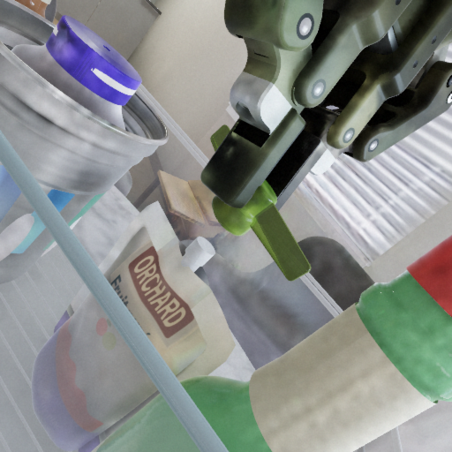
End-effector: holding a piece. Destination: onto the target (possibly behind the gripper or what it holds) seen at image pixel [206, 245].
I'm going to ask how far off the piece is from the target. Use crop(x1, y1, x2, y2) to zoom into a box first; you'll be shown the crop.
crop(150, 160, 300, 310)
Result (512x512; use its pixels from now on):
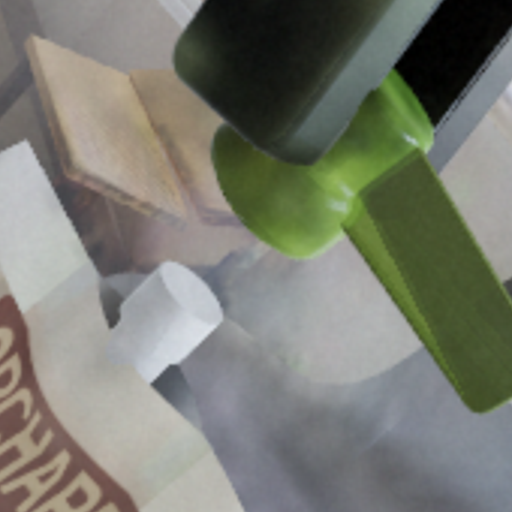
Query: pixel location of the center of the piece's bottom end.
[254, 201]
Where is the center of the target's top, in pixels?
[192, 292]
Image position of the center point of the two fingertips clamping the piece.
[281, 143]
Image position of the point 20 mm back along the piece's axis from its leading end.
[395, 95]
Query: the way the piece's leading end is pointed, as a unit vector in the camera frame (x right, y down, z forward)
[-0.74, 0.55, 0.39]
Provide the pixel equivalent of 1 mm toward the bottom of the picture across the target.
8.5
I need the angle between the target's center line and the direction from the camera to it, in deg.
67°
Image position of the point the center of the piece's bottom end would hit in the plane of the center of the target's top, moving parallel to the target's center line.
[170, 285]
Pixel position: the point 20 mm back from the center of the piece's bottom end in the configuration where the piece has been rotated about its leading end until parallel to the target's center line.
[382, 74]
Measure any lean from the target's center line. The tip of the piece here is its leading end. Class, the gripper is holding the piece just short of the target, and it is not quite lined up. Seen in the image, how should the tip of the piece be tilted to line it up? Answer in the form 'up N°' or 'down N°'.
down 7°
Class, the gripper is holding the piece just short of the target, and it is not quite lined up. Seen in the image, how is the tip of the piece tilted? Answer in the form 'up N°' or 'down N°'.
up 7°
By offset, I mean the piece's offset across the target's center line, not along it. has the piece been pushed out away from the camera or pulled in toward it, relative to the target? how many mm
pulled in toward the camera, 3.1 mm
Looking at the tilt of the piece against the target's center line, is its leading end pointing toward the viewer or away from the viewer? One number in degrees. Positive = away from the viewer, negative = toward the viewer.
5
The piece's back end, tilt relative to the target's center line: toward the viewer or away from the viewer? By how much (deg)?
toward, 5°
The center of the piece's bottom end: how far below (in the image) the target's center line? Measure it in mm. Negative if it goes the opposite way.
-2.4
